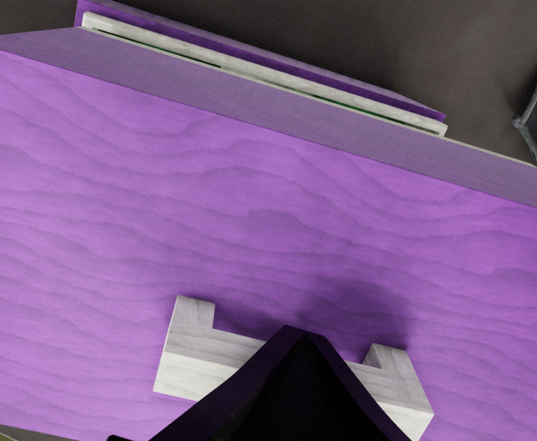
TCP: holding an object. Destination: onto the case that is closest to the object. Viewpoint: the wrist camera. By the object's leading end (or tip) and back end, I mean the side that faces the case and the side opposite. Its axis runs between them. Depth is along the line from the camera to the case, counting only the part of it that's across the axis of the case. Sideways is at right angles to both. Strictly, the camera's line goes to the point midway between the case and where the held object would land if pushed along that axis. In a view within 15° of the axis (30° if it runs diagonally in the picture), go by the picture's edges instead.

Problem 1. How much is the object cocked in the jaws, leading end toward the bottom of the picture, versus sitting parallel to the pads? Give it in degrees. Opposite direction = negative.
0

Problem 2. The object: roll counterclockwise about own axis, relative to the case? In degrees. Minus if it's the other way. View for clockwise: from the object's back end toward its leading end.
1

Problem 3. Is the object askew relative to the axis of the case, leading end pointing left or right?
Right

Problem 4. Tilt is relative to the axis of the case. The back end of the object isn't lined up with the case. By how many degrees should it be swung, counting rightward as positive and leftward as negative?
+9°

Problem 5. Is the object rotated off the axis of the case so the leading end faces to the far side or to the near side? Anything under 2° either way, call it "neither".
Far side

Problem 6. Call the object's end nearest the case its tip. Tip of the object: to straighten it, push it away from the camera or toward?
Toward

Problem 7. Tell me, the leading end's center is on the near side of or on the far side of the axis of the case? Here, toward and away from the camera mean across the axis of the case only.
Far side

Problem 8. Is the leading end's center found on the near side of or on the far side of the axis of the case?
Far side

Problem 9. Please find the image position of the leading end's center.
(275, 224)

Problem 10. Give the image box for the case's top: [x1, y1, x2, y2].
[46, 13, 449, 297]

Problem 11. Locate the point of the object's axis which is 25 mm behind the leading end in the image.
(278, 253)

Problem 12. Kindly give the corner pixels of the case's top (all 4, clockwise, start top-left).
(83, 13), (449, 126), (367, 297), (46, 244)

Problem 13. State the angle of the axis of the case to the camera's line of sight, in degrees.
25

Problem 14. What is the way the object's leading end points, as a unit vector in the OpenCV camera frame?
[0.00, -0.41, 0.91]

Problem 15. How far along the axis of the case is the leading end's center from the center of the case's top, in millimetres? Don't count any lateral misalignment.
29.6 mm

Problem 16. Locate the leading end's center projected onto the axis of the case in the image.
(268, 211)

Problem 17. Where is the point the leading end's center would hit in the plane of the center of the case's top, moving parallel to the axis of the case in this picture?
(260, 196)
